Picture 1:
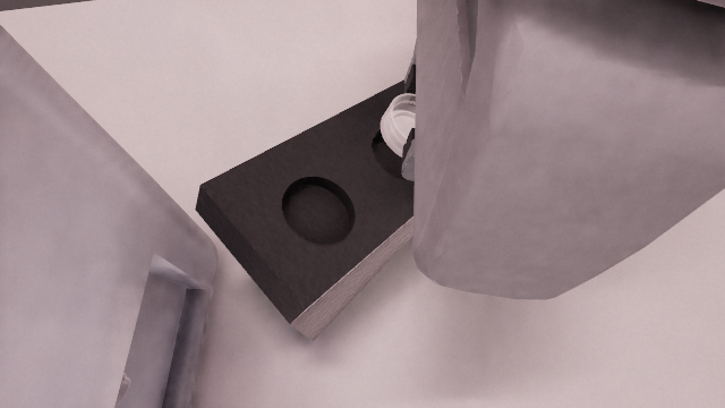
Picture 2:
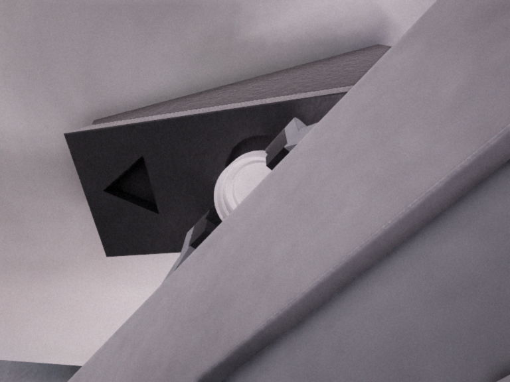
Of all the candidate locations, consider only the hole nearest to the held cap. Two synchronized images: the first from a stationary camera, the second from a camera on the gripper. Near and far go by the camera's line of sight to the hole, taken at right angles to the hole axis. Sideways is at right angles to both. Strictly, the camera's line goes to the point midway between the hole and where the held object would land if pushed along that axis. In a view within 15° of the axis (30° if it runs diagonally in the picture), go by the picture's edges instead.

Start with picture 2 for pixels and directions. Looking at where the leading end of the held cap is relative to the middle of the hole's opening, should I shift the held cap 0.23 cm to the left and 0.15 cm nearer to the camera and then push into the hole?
Yes. It's already straight, so go ahead.
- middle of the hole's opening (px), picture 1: [401, 153]
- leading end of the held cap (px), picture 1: [408, 135]
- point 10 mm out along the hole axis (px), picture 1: [410, 141]
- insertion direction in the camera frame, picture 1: [-0.40, 0.47, 0.79]
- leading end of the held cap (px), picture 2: [262, 189]
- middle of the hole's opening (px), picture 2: [262, 173]
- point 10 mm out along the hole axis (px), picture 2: [259, 181]
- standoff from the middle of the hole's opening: 1.27 cm
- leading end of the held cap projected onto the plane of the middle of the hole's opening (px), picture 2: [266, 178]
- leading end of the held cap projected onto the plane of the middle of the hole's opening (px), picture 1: [396, 150]
